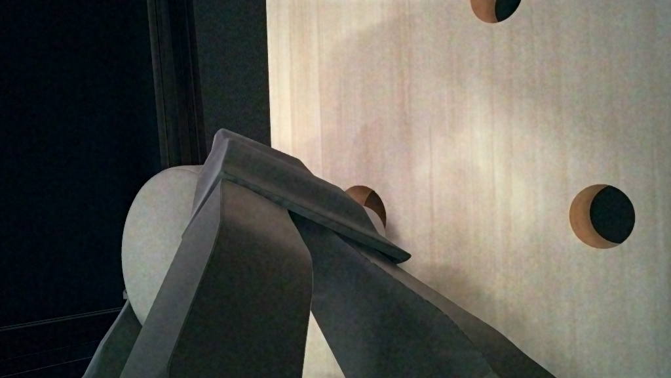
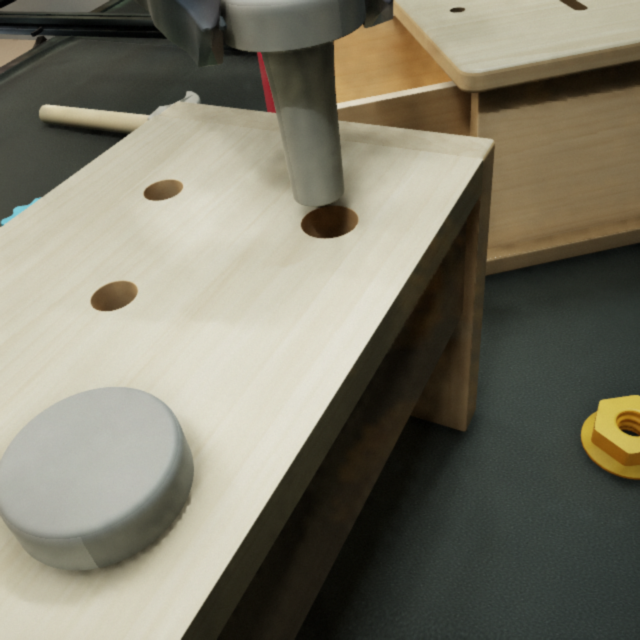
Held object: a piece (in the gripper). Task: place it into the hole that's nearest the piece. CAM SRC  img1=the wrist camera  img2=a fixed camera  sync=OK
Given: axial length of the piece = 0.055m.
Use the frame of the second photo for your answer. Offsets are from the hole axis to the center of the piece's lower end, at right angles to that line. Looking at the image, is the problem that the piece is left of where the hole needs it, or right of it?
It's left of it.

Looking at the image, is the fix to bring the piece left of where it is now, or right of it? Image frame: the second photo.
The fix is to bring it right.

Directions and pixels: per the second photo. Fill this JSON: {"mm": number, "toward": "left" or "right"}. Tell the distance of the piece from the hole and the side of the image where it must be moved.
{"mm": 2, "toward": "right"}

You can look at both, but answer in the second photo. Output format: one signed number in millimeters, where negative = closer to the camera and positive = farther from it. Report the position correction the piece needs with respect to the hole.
-6

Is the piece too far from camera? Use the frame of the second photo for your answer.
Yes

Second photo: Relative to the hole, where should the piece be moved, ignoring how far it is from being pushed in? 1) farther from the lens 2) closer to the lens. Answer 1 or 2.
2
